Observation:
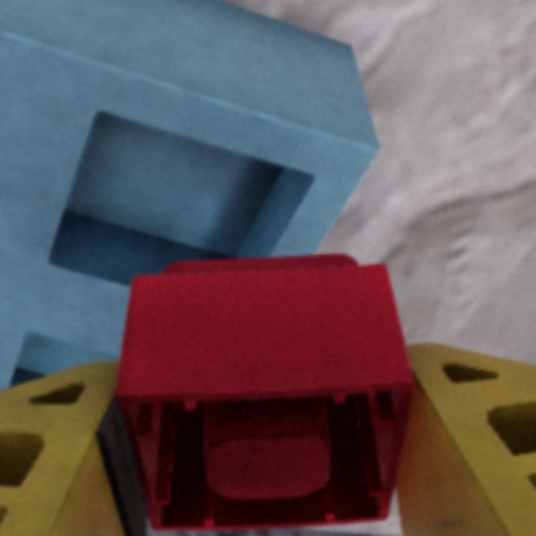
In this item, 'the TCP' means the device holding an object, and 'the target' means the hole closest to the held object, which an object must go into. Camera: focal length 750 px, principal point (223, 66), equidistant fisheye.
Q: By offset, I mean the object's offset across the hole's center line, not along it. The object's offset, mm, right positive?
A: 14 mm

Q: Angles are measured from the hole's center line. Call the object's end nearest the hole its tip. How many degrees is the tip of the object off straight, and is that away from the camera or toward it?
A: 4°, away from the camera

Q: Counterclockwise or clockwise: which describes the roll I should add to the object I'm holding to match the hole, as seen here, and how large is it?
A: Clockwise, 24°.

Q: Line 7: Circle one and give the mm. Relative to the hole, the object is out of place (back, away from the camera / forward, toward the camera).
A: Forward, toward the camera, 1 mm
